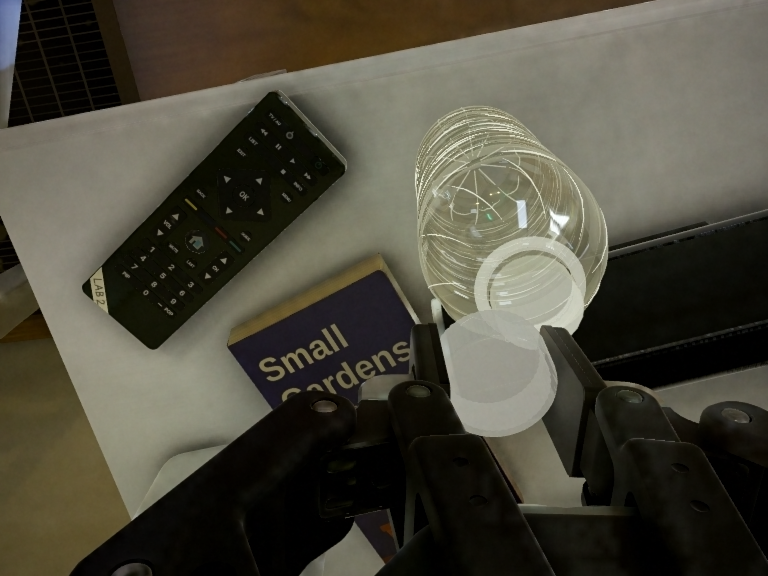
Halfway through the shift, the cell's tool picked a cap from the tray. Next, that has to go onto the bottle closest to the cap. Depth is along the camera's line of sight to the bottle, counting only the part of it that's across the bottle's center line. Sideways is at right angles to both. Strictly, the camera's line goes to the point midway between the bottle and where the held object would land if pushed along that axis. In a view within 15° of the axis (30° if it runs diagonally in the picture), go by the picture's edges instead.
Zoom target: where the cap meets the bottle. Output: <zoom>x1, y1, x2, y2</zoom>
<zoom>340, 100, 680, 440</zoom>
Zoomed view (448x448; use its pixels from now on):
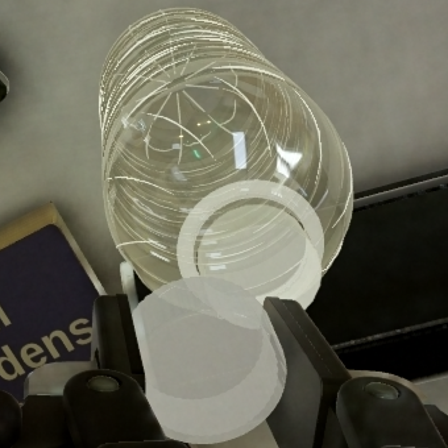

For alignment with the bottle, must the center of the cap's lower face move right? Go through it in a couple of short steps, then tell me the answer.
Leading end at [196, 343], bottle at [262, 277]
Gap along the axis ≈ 13.6 mm
Pushed straight on, it lands at [189, 311]
Its miss has a component of 80.3 px left
Scale that way ≈ 4.91 px/mm
Offset = 80.3 / 4.91 = 16.4 mm
Final answer: yes

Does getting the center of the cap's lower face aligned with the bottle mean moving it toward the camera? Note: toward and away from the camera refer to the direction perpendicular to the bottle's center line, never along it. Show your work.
Leading end at [196, 343], bottle at [262, 277]
Gap along the axis ≈ 13.6 mm
Pushed straight on, it lands at [189, 311]
Its miss has a component of 10.2 px away from the camera
Scale that way ≈ 4.32 px/mm
Offset = 10.2 / 4.32 = 2.4 mm
Final answer: yes
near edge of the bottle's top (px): [246, 226]
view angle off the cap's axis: 31 degrees
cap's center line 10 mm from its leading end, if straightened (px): [203, 370]
